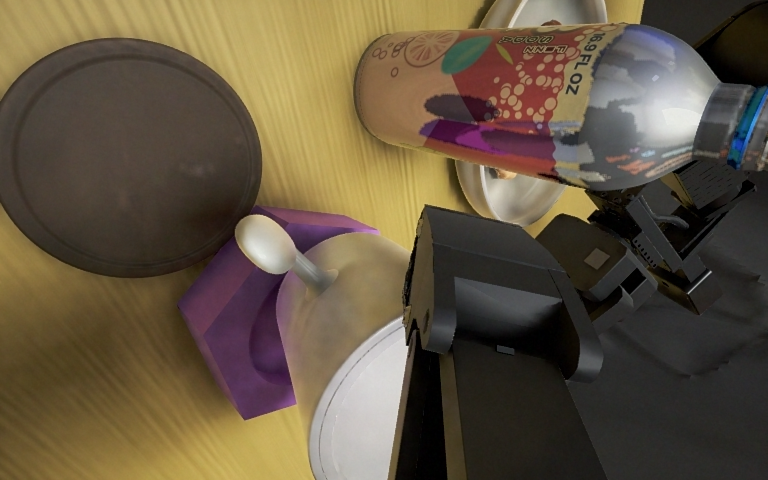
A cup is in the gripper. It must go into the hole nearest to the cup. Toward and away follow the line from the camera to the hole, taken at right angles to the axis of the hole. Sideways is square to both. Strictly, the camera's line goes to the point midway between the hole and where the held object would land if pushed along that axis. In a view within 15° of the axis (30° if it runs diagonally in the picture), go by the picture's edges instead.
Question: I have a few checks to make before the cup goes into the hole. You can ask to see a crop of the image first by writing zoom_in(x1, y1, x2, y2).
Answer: zoom_in(210, 110, 580, 480)
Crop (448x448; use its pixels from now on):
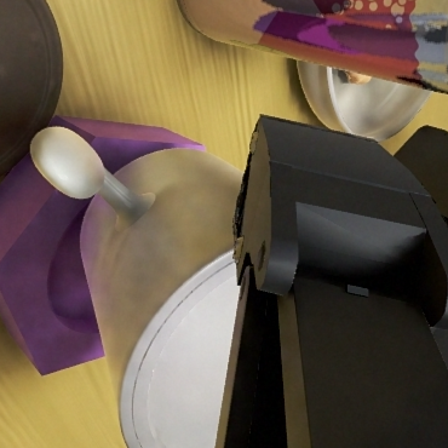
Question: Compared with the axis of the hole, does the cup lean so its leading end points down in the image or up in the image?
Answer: up
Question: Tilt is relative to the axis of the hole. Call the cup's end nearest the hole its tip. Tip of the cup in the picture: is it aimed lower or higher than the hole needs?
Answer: higher
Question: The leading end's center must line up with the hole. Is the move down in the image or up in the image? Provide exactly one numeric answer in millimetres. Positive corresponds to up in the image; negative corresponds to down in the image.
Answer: -19.9
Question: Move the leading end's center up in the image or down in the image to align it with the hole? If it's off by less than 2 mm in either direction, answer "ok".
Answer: down
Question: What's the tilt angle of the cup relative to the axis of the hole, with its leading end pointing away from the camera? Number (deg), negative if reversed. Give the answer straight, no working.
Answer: 17.9
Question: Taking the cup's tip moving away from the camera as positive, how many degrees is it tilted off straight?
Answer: 17.9°
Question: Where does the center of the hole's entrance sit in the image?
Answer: (128, 254)
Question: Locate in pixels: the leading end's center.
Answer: (169, 228)
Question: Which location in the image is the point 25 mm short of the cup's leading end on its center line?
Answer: (188, 255)
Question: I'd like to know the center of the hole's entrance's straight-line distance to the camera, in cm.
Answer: 23.3 cm
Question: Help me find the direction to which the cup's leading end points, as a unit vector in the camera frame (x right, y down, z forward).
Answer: [-0.39, -0.32, 0.87]
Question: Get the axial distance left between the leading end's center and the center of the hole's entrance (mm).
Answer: 15.0
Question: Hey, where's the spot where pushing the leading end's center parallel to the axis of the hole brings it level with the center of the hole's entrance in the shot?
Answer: (148, 214)
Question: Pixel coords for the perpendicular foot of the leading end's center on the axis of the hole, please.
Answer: (148, 269)
